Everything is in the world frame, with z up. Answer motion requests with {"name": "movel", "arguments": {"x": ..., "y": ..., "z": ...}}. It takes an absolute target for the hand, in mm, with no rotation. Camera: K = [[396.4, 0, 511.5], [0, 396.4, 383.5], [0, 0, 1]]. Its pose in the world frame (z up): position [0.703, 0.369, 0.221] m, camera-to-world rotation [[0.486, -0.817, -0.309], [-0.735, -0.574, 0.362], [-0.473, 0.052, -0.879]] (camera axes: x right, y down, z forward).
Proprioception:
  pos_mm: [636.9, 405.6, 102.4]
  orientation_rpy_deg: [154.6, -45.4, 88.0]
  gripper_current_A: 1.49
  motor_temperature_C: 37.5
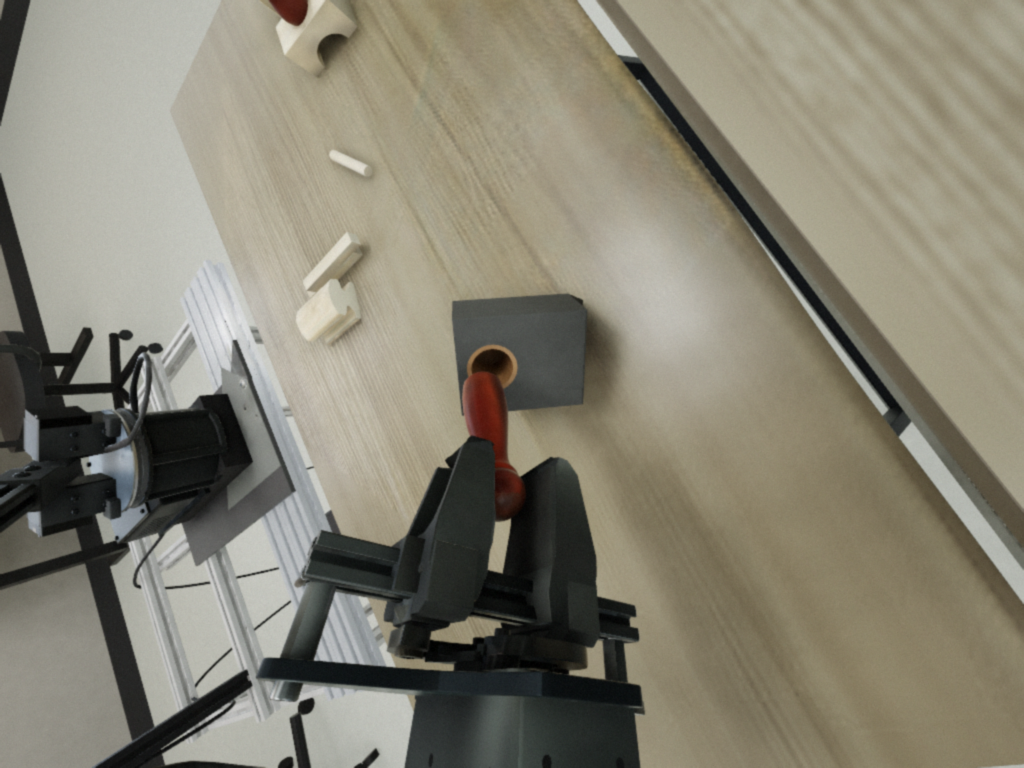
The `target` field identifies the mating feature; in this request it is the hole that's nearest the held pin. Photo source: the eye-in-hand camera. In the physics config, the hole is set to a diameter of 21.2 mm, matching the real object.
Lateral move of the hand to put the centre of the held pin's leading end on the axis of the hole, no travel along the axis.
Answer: {"name": "movel", "arguments": {"x": 640.7, "y": 401.7, "z": 99.0}}
